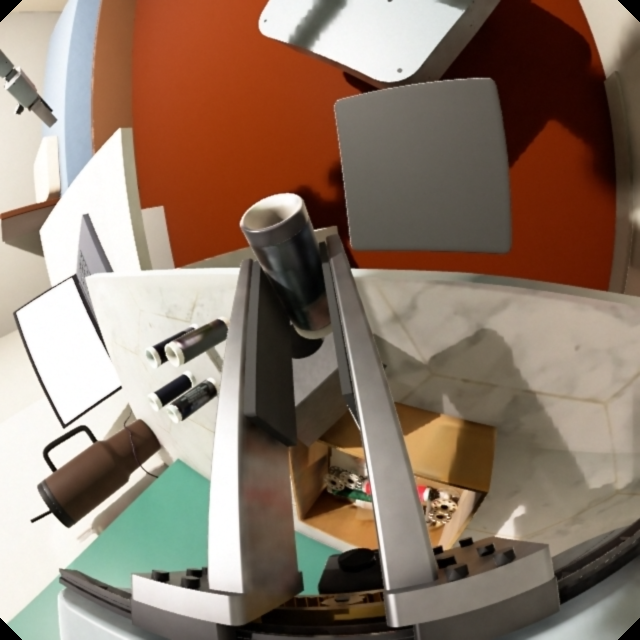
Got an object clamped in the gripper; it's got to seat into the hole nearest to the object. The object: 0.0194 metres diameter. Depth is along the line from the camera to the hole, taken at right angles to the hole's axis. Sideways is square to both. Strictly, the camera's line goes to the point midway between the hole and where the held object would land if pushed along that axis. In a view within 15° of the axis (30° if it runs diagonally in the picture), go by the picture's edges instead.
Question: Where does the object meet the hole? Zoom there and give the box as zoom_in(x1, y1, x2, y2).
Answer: zoom_in(240, 150, 540, 450)
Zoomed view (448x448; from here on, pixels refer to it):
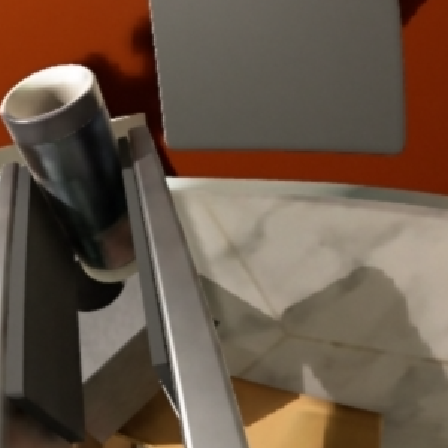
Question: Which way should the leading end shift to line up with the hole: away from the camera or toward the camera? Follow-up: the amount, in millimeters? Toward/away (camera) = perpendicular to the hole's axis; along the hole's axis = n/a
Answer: 14 mm away
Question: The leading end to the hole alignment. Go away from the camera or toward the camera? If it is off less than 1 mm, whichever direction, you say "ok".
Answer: Away
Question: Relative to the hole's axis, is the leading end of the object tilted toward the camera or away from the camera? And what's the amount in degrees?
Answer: 2° away
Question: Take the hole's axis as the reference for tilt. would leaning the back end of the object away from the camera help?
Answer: yes
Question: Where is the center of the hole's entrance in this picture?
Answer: (92, 281)
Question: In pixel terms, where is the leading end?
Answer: (116, 252)
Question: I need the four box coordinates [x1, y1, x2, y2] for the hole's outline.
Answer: [59, 253, 126, 311]
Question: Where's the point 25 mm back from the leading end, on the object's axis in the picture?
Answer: (87, 187)
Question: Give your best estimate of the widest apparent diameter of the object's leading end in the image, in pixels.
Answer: 72
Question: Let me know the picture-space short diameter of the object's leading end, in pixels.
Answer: 55
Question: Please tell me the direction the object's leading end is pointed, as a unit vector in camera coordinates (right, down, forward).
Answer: [0.25, 0.59, 0.77]
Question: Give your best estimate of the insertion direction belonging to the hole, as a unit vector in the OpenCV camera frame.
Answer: [0.26, 0.61, 0.75]
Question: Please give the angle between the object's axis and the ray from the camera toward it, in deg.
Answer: 40
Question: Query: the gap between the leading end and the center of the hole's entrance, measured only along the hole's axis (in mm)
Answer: 23
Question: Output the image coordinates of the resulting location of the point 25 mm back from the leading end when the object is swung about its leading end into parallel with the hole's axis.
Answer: (87, 185)
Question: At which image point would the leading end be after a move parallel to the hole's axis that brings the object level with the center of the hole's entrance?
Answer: (135, 298)
